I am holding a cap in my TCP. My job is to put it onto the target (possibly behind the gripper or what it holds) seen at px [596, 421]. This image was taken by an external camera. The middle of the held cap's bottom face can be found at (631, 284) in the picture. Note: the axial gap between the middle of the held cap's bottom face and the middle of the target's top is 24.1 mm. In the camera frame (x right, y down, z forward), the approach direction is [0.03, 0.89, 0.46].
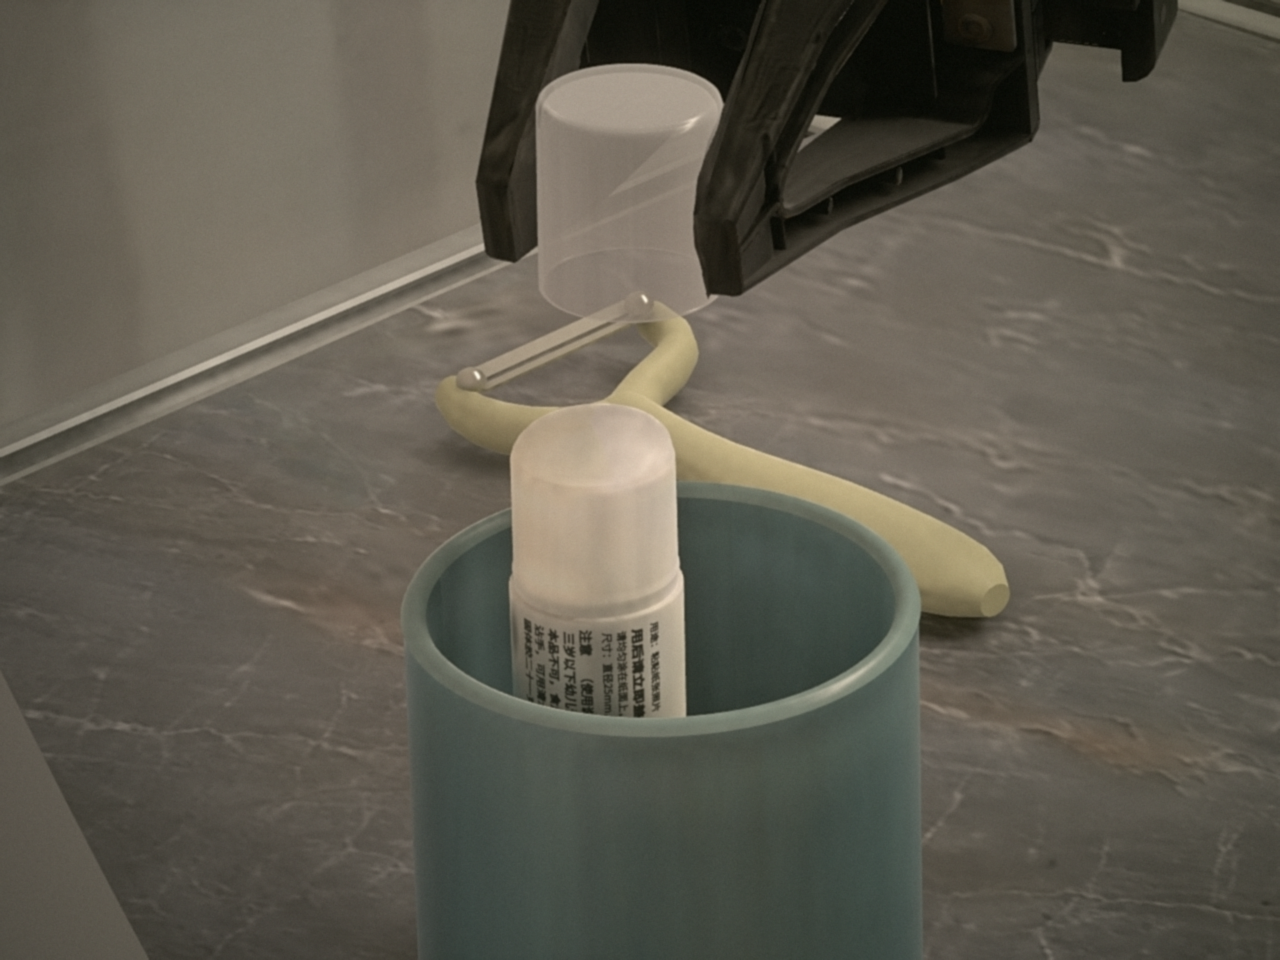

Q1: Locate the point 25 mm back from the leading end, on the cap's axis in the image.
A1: (629, 115)
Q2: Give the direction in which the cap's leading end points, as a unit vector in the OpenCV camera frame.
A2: [0.01, 0.89, 0.45]
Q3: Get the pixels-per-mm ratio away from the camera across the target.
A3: 3.1
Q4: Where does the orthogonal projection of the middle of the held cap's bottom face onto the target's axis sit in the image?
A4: (591, 265)
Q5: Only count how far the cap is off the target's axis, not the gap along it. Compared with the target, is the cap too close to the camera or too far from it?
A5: Too close
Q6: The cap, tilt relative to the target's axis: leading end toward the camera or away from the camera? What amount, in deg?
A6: 0°
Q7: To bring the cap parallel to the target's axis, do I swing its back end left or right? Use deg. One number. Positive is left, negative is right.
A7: +1
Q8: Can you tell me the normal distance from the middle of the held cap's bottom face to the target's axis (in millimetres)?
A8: 8.6 mm
